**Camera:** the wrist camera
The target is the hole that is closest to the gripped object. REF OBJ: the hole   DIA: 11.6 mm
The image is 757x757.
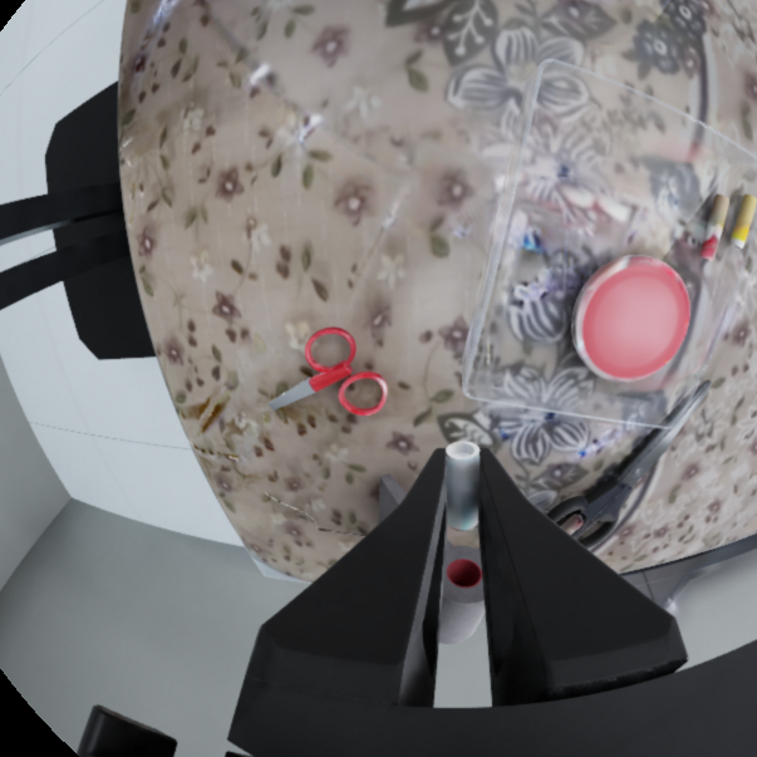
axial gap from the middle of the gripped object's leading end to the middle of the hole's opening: 23.7 mm
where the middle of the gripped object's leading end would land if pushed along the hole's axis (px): (451, 560)
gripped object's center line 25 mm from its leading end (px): (462, 459)
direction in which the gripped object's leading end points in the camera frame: [0.02, 0.94, 0.33]
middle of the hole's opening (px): (464, 573)

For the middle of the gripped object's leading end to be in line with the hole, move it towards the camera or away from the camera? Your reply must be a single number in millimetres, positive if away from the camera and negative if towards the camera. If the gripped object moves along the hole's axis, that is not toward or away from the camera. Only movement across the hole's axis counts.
-3.8

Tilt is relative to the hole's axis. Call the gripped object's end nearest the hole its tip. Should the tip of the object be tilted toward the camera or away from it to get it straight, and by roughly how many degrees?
Away from the camera, 3°

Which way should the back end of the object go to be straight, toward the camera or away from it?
Toward the camera, by 3°.

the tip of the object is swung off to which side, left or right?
right

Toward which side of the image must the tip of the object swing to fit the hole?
Left
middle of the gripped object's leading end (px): (462, 521)
